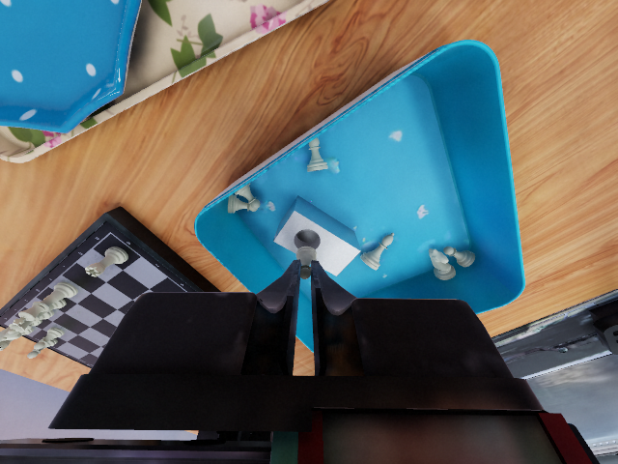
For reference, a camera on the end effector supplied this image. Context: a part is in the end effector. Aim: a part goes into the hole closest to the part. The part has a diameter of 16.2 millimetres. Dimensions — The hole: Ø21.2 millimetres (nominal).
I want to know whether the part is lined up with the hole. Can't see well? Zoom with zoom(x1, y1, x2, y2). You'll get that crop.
zoom(240, 200, 340, 300)
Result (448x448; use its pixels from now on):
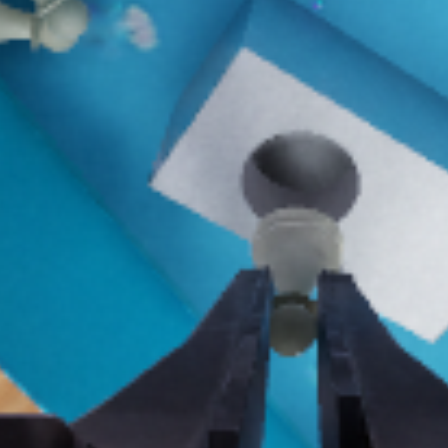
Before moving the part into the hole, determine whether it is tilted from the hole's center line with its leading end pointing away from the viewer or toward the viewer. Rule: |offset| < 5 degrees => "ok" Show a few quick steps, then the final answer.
Leading end at (298, 239)
20 mm back along its center line: (290, 328)
If it were straight, that would be at (293, 312)
The difference has a component of 17.8 px away from the viewer
At about 4.84 px/mm, that's 17.8 / 4.84 = 3.7 mm
Its rear end leans asin(3.7 / 20) = 11° that way, so its leading end points toward the viewer
Answer: toward
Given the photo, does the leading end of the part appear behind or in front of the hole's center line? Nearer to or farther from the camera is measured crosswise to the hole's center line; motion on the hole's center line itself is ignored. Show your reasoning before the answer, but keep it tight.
Leading end at (298, 239), hole at (300, 183)
Gap along the axis ≈ 4.1 mm
Pushed straight in, it lands at (299, 225)
Its miss has a component of 42.0 px away from the viewer
Scale that way ≈ 4.66 px/mm
Offset = 42.0 / 4.66 = 9.0 mm
Answer: behind
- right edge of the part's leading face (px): (343, 242)
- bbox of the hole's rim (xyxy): [240, 131, 360, 233]
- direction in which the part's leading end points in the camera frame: [0.05, -0.64, 0.77]
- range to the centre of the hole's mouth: 15.8 cm
